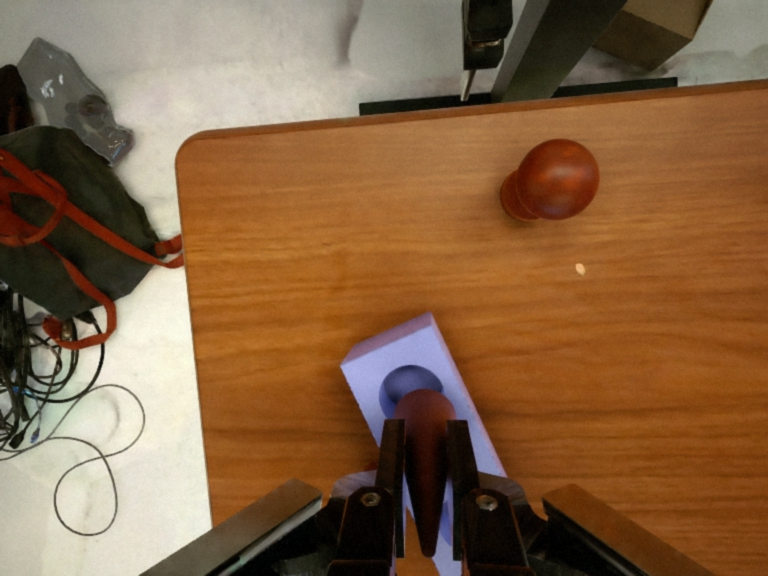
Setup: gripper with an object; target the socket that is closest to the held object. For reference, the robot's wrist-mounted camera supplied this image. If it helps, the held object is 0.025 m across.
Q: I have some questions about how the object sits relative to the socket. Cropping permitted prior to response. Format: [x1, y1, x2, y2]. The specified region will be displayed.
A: [220, 266, 530, 576]
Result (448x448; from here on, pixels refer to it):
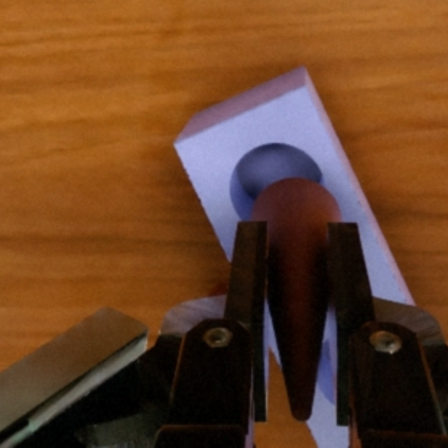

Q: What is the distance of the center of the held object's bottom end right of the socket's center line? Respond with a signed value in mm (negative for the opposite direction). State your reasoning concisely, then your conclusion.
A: Leading end at x=295, y=221, socket at x=277, y=190
Gap along the axis ≈ 2.8 mm
Pushed straight in, it lands at x=295, y=217
Its miss has a component of 20.1 px right
Scale that way ≈ 3.64 px/mm
Offset = 20.1 / 3.64 = 5.5 mm
So: +5.5

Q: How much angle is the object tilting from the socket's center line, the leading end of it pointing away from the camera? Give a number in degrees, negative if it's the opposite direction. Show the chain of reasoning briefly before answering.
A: If it were straight, the object would be seen about 22° from end-on
It's seen about 23° from end-on
Its tail end leans 23 - 22 = 1° farther from the camera, so its leading end points closer to the camera
So: -1

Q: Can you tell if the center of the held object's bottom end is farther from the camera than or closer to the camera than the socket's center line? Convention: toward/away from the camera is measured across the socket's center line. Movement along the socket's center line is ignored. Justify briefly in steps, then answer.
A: Leading end at x=295, y=221, socket at x=277, y=190
Gap along the axis ≈ 2.8 mm
Pushed straight in, it lands at x=295, y=217
Its miss has a component of 26.5 px farther from the camera
Scale that way ≈ 3.51 px/mm
Offset = 26.5 / 3.51 = 7.5 mm
So: farther
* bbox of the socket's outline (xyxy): [229, 143, 325, 236]
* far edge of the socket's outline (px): x=275, y=236
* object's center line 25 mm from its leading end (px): x=296, y=264
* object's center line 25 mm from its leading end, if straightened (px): x=295, y=262
